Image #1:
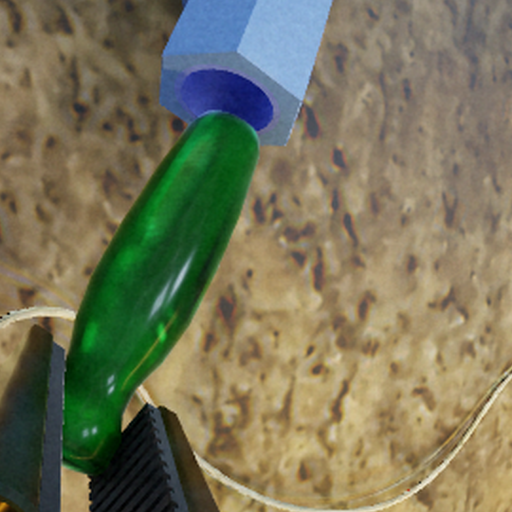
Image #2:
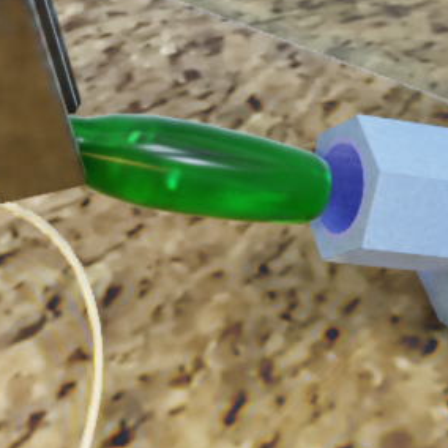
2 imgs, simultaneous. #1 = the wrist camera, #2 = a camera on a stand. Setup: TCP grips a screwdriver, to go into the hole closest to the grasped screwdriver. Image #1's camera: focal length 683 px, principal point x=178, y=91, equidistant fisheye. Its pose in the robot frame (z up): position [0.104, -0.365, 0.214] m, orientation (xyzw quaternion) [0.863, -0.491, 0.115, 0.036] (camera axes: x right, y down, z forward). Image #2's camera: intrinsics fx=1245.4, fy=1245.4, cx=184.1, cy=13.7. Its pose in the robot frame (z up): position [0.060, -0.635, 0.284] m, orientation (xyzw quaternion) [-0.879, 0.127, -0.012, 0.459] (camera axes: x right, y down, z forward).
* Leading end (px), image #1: x=230, y=128
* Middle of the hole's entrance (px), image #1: x=226, y=102
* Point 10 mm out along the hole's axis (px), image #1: x=213, y=134
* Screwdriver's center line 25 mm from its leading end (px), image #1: x=188, y=210
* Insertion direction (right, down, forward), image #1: [0.34, -0.75, 0.57]
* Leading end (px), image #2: x=323, y=191
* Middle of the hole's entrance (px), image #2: x=339, y=188
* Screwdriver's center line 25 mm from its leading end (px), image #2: x=234, y=176
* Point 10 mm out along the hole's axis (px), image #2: x=306, y=183
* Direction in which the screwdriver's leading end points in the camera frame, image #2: [0.93, 0.20, 0.30]
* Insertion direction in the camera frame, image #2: [0.91, 0.16, 0.38]
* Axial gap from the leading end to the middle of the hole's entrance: 6.3 mm
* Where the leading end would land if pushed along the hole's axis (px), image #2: x=344, y=194
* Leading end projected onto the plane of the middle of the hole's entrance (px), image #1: x=238, y=108
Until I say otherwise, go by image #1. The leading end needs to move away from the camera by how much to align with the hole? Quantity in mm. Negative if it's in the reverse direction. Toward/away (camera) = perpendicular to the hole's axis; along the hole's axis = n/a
-0.4
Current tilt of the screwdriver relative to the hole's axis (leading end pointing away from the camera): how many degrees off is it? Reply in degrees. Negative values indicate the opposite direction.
1
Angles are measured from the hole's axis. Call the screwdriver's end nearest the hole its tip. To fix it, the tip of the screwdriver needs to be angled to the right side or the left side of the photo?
It needs to be angled to the left side.
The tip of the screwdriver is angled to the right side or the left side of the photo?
It is angled to the right side.
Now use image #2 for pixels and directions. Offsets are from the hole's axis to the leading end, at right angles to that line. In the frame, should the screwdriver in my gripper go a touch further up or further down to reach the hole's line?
up
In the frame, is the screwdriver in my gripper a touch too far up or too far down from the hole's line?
down
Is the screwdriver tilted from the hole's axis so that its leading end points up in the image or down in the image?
Down
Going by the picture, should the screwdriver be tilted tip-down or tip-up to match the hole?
tip-up
